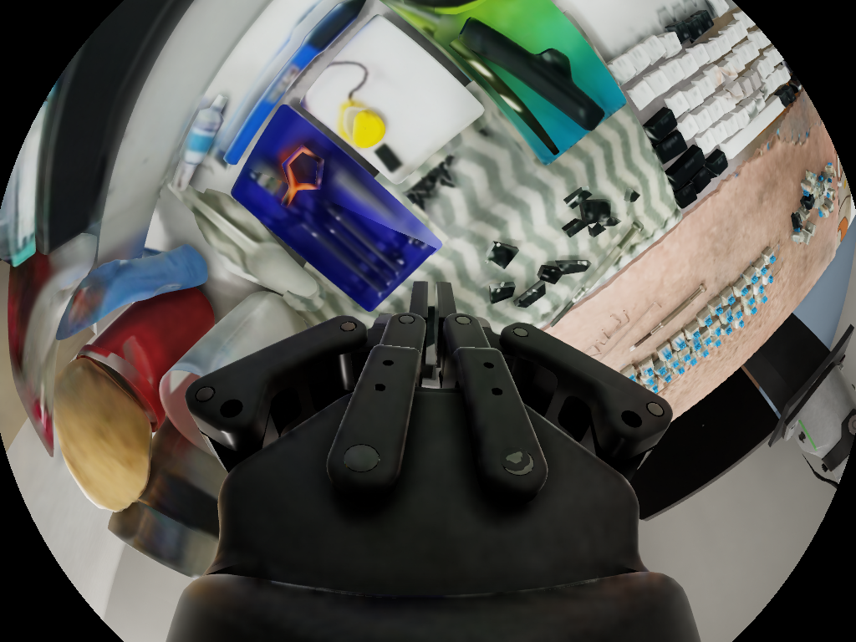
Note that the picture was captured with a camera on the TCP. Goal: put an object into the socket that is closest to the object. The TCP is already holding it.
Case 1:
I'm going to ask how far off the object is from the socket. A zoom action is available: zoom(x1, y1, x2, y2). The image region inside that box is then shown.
zoom(340, 280, 460, 400)
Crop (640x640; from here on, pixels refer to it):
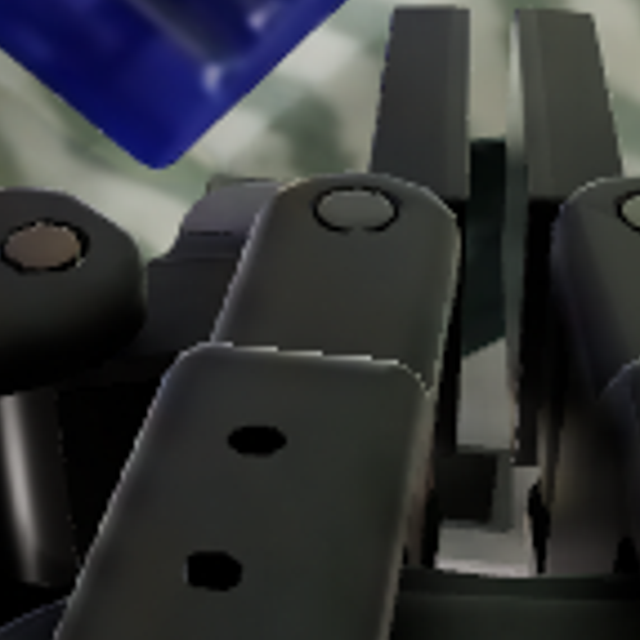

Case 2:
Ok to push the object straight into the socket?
No. Twist the object 26 deg clockwise, as seen from its back end. Then guide it straight in.

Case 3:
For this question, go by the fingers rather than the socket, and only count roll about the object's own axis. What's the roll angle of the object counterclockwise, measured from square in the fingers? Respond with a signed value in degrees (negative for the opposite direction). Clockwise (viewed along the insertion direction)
24

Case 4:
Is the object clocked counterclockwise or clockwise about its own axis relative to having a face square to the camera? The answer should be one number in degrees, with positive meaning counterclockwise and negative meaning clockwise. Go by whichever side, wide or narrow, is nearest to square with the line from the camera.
27

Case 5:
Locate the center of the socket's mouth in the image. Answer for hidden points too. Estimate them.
(439, 483)

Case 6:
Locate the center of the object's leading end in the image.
(460, 340)

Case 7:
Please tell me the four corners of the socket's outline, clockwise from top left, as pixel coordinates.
(382, 443), (501, 455), (498, 524), (374, 512)

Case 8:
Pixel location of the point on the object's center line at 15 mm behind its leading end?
(475, 209)

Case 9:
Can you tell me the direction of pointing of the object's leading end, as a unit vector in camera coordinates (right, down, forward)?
[-0.09, 0.82, 0.56]

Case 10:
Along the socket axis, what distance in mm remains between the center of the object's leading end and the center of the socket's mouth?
19 mm

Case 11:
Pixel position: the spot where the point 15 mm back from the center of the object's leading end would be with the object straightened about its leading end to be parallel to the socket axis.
(476, 210)

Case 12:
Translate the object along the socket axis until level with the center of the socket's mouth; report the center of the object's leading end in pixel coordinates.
(442, 484)
